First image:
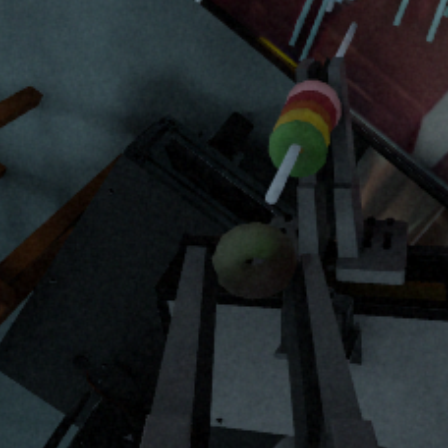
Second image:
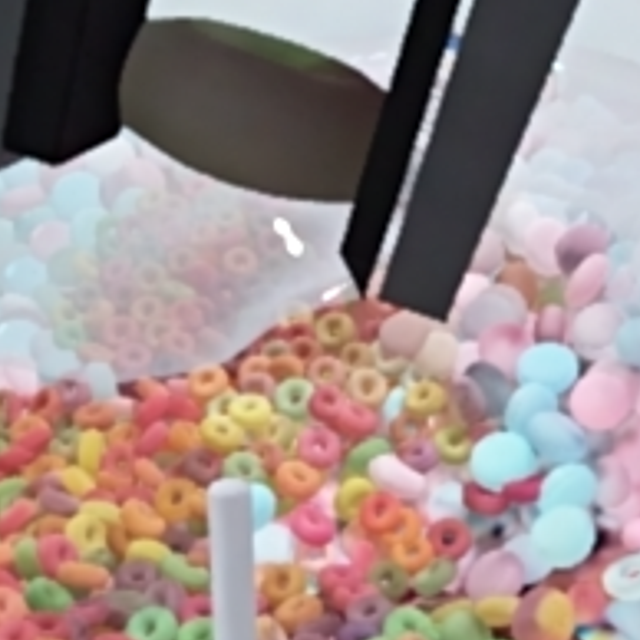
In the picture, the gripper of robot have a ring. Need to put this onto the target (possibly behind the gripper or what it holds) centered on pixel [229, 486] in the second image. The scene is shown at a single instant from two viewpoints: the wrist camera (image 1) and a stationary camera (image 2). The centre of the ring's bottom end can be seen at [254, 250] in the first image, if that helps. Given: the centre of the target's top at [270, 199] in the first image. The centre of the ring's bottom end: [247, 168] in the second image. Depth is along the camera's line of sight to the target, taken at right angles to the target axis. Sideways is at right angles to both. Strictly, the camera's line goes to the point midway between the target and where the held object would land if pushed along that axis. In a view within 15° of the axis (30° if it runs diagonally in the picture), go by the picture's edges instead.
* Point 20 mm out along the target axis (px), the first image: [247, 243]
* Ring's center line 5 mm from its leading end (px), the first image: [254, 264]
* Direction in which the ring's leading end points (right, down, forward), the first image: [-0.06, -0.53, 0.85]
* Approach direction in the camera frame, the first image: [0.23, -0.47, 0.85]
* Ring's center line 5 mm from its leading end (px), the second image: [266, 91]
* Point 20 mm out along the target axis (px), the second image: [214, 204]
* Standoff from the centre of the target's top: 22 mm
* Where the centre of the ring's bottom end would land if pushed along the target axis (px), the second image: [260, 485]
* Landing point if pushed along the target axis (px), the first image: [278, 200]

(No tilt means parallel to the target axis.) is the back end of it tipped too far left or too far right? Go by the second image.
right

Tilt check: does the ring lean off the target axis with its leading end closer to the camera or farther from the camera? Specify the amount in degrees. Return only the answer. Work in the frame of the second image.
5° farther

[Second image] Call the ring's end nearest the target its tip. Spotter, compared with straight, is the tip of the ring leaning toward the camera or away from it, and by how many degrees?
Away from the camera, 5°
